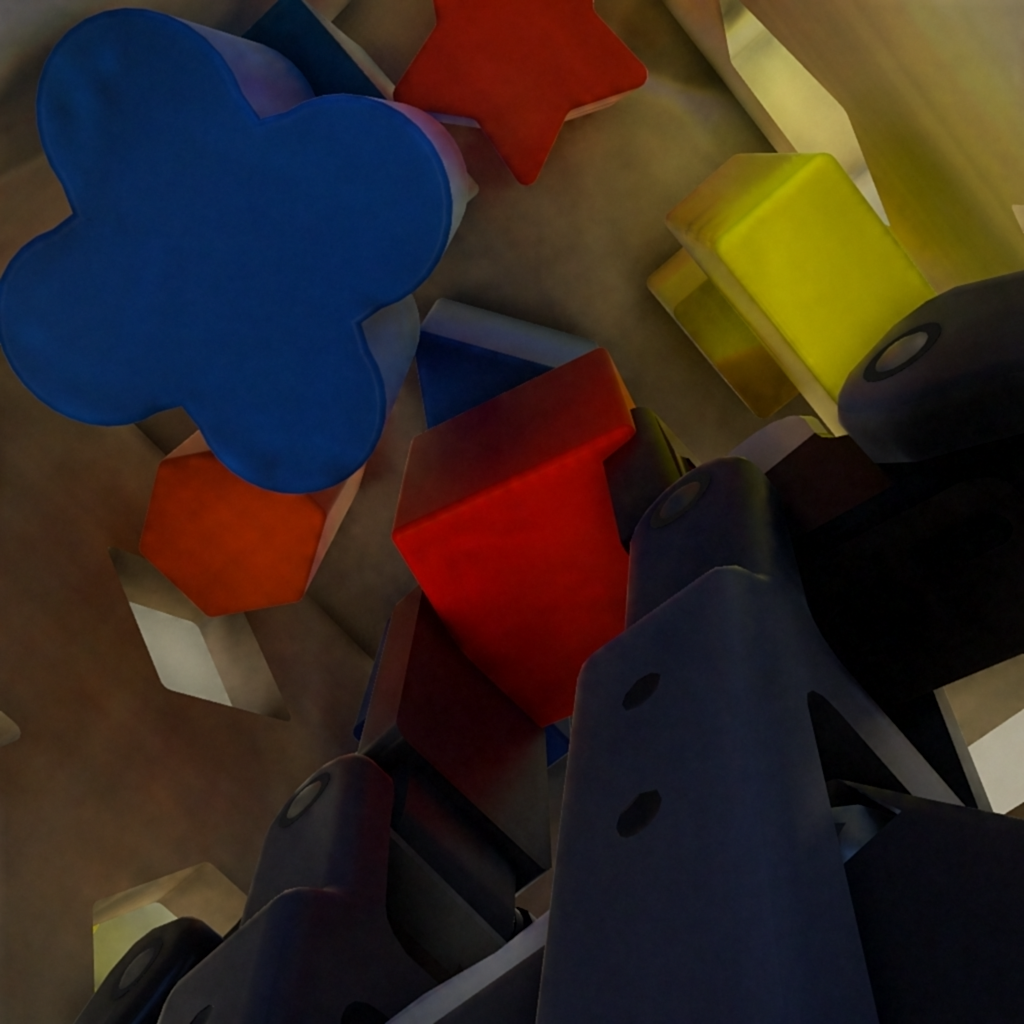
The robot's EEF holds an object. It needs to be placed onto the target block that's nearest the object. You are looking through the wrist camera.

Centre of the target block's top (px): (530, 459)
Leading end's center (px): (554, 485)
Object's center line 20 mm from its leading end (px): (558, 538)
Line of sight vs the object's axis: 19°
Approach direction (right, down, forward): [0.02, -0.32, 0.95]
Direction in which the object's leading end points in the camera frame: [0.02, -0.34, 0.94]
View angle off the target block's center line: 16°
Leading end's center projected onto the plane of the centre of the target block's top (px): (552, 459)
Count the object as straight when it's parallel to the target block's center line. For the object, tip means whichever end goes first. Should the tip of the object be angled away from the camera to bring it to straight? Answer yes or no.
yes
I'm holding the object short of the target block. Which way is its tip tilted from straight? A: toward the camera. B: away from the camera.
A
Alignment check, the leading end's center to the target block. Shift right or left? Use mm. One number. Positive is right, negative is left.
-3.3
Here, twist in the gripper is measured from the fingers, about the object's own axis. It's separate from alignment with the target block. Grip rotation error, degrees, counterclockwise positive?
-14°
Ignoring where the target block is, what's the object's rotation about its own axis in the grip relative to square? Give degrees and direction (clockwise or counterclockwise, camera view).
14° clockwise
